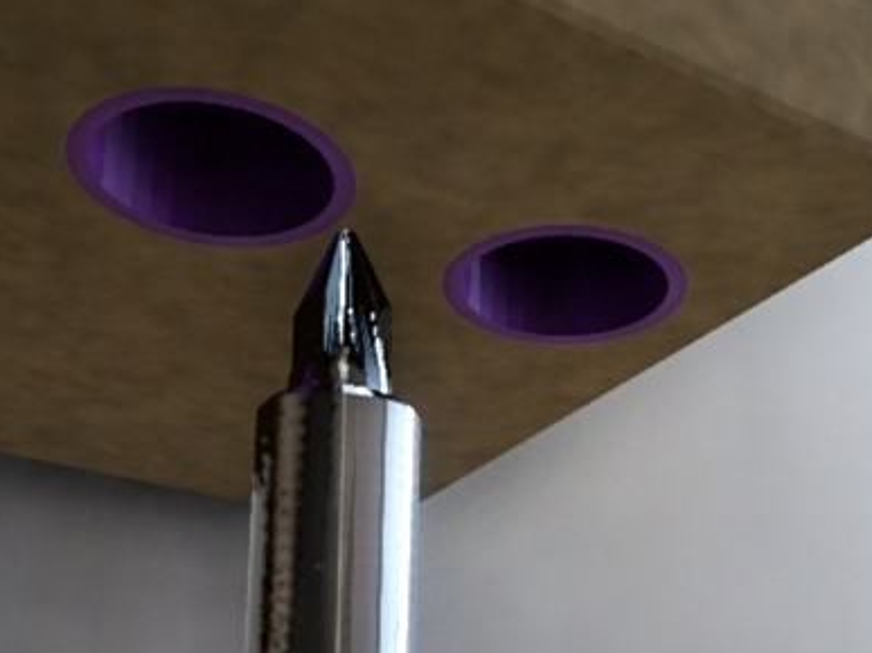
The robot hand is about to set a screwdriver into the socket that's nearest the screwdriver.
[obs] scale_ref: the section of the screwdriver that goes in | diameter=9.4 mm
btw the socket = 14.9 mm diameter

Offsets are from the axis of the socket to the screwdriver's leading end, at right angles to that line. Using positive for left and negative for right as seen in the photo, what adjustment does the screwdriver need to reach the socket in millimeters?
+8.0 mm
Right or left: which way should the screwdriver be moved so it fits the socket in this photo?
left
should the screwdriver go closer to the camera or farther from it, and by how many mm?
farther from the camera, 4.3 mm
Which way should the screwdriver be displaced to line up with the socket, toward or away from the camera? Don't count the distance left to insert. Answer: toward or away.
away
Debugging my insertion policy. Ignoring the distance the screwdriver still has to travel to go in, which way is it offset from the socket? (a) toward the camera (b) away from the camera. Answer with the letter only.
a
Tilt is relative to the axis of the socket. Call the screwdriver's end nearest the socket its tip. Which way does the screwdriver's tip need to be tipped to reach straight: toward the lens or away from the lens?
Away from the lens, by 4°.
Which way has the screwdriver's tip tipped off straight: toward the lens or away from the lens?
Toward the lens, by 4°.
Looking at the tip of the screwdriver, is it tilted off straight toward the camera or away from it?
Toward
